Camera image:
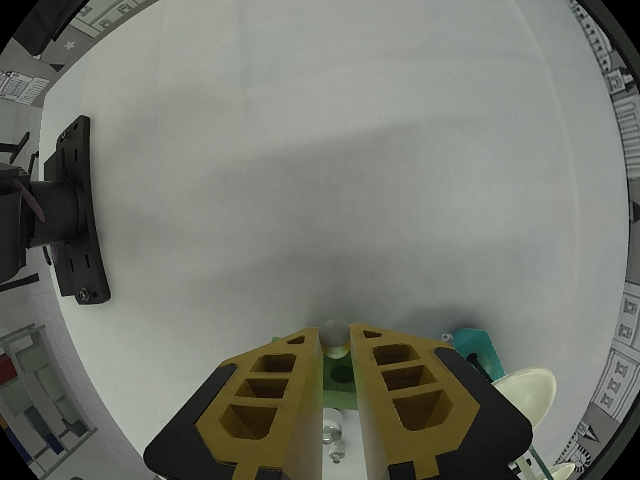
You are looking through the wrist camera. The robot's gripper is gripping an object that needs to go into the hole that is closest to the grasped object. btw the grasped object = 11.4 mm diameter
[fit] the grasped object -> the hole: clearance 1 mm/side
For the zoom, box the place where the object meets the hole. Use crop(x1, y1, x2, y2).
crop(290, 320, 390, 420)
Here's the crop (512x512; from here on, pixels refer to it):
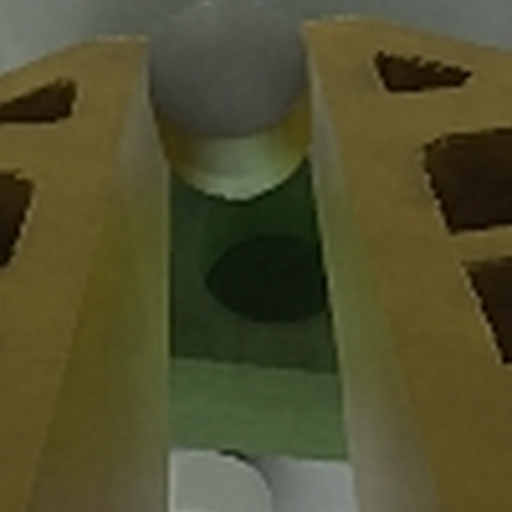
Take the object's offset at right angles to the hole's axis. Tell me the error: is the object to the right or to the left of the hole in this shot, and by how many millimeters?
To the left, 3.0 millimeters
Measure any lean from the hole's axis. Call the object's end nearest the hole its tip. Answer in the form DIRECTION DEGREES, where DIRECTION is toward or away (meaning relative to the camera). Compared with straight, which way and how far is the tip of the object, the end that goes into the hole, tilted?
away 2
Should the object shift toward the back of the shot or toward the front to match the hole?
Toward the front
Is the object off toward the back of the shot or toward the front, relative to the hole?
Toward the back
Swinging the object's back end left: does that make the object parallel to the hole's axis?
No
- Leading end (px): x=241, y=175
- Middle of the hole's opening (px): x=276, y=252
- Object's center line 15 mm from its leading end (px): x=230, y=91
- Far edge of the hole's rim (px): x=277, y=182
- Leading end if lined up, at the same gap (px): x=278, y=208
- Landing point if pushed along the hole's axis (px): x=242, y=220
